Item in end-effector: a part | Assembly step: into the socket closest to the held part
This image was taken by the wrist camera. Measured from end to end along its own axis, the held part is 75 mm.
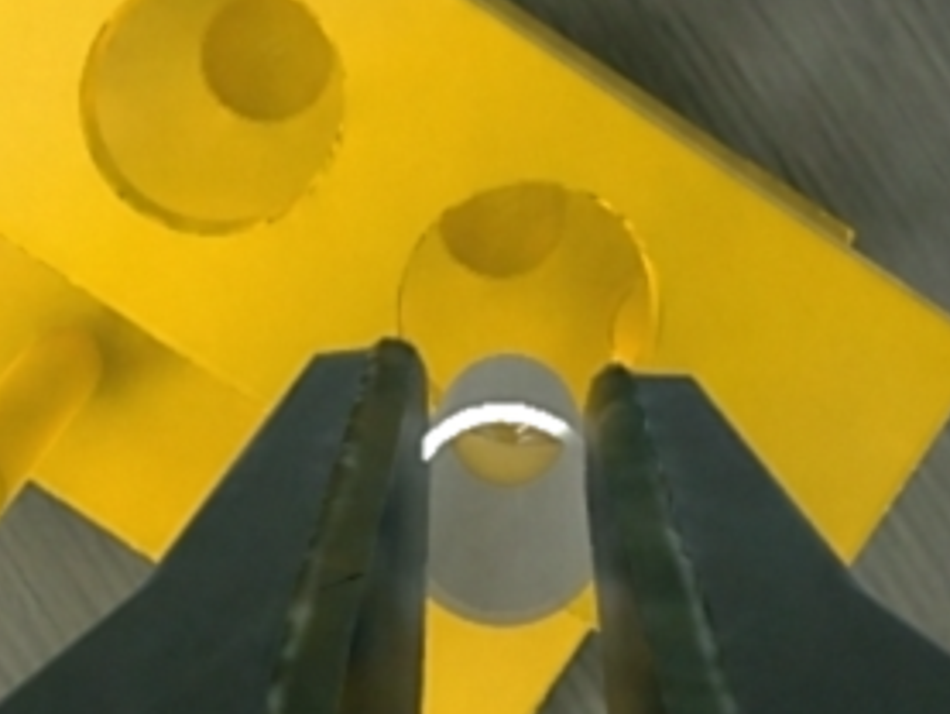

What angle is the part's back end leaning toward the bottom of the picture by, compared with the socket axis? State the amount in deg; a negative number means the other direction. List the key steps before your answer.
Leading end at [508, 420]
50 mm back along its center line: [505, 474]
If it were straight, that would be at [534, 567]
The difference has a component of 91.9 px toward the top of the picture
At about 15.52 px/mm, that's 91.9 / 15.52 = 5.9 mm
Its back end leans asin(5.9 / 50) = 7° that way, so its leading end points toward the bottom of the picture
Answer: -7
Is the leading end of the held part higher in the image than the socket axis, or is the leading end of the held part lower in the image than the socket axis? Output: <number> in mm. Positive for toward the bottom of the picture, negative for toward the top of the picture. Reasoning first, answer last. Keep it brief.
Leading end at [508, 420], socket at [530, 312]
Gap along the axis ≈ 2.2 mm
Pushed straight in, it lands at [507, 415]
Its miss has a component of 102.4 px toward the bottom of the picture
Scale that way ≈ 11.88 px/mm
Offset = 102.4 / 11.88 = 8.6 mm
Answer: 8.6
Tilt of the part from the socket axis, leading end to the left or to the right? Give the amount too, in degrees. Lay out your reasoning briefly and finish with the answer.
Leading end at [508, 420]
50 mm back along its center line: [505, 474]
If it were straight, that would be at [534, 567]
The difference has a component of 29.2 px to the left
At about 15.57 px/mm, that's 29.2 / 15.57 = 1.9 mm
Its back end leans asin(1.9 / 50) = 2° that way, so its leading end points to the right
Answer: 2 deg right
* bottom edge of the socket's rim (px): [530, 441]
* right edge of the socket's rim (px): [659, 311]
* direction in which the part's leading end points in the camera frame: [0.00, 0.10, 1.00]
